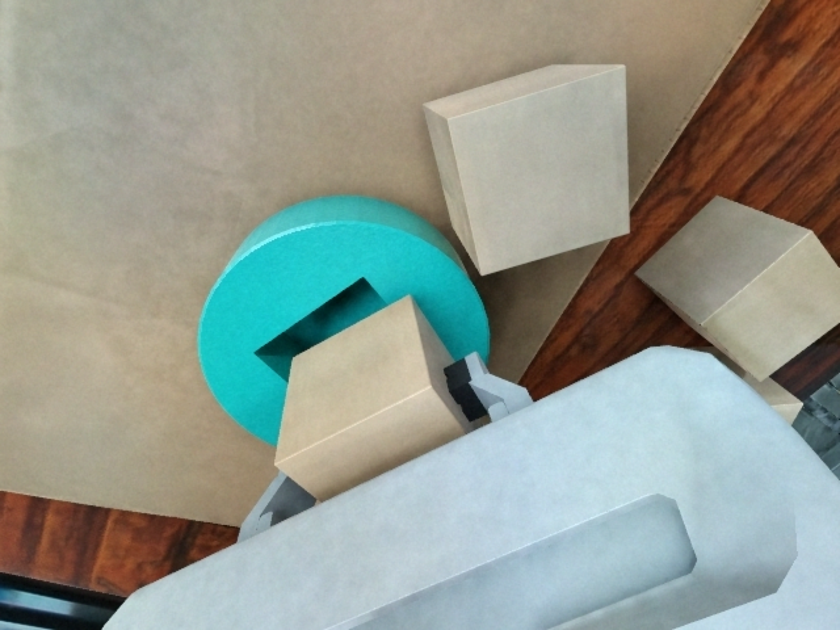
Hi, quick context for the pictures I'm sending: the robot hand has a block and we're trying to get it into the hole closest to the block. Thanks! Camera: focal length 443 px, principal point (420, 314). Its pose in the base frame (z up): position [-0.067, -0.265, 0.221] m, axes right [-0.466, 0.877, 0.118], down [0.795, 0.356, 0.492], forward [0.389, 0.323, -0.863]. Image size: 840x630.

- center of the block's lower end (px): (384, 369)
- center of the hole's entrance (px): (350, 360)
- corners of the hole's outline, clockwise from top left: (253, 352), (363, 276), (440, 366), (339, 429)
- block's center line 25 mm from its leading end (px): (388, 407)
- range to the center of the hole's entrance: 21.1 cm
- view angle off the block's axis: 40°
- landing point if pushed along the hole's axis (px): (383, 363)
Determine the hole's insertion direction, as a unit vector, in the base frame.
[0.00, 0.00, -1.00]
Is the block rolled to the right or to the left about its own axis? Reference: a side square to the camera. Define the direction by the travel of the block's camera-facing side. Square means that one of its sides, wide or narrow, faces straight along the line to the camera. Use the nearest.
left
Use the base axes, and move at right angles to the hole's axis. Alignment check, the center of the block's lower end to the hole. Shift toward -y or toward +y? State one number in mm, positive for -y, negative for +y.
15.3
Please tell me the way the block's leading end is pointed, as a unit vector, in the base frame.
[-0.04, -0.05, -1.00]
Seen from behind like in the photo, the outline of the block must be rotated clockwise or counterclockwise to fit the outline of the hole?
counterclockwise
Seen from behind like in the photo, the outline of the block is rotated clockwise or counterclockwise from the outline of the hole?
clockwise
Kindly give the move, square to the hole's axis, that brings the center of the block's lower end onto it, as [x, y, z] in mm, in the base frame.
[4.1, -15.3, 0.0]
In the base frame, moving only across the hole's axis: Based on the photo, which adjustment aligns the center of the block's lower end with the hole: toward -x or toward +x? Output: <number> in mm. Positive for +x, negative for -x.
4.1
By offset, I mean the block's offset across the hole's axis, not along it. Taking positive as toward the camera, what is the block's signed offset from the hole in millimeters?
-3.0 mm
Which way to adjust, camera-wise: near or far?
Near.
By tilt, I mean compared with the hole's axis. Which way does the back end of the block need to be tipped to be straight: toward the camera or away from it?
The back end needs to be tipped toward the camera.
